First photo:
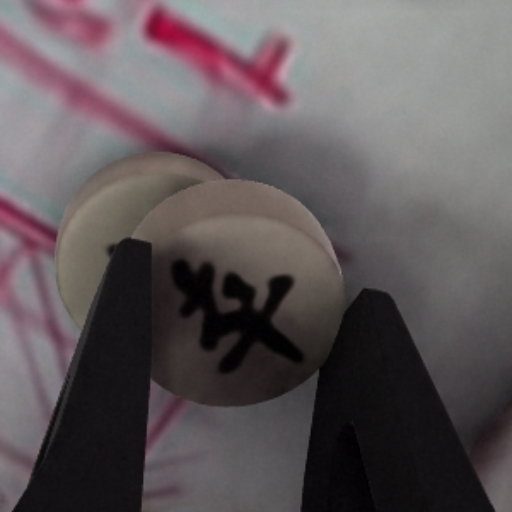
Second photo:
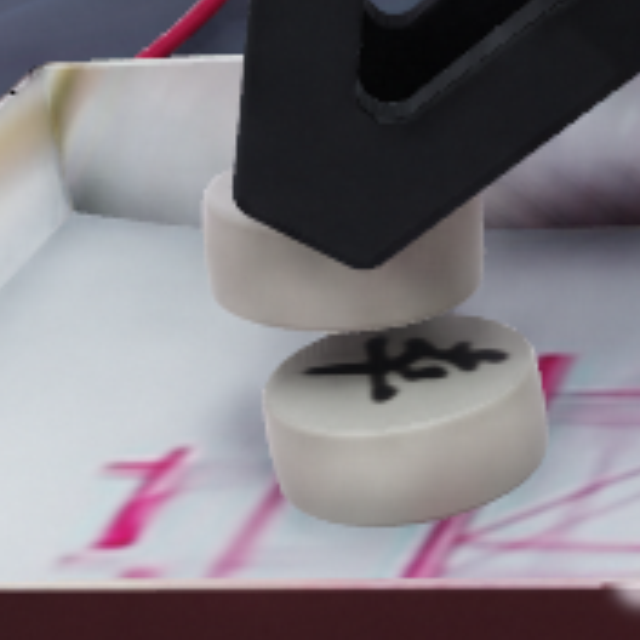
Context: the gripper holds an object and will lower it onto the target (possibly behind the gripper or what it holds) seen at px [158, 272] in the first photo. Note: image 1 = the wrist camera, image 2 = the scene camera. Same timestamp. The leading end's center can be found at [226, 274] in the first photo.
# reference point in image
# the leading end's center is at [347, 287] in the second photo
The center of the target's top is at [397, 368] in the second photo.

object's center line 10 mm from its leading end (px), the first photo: [235, 315]
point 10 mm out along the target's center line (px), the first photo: [161, 303]
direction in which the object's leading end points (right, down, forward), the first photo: [-0.11, -0.50, 0.86]
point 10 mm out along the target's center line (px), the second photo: [380, 272]
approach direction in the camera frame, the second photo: [0.12, 0.89, 0.44]
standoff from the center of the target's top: 5.9 mm
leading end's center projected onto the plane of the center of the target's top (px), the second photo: [357, 342]
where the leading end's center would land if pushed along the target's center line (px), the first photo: [223, 257]
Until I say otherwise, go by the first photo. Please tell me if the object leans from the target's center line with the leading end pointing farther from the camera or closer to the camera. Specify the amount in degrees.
7 deg closer
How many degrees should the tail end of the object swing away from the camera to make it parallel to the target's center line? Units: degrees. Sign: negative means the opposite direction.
-7
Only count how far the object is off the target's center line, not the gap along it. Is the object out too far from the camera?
No
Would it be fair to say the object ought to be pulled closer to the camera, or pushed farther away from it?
pushed
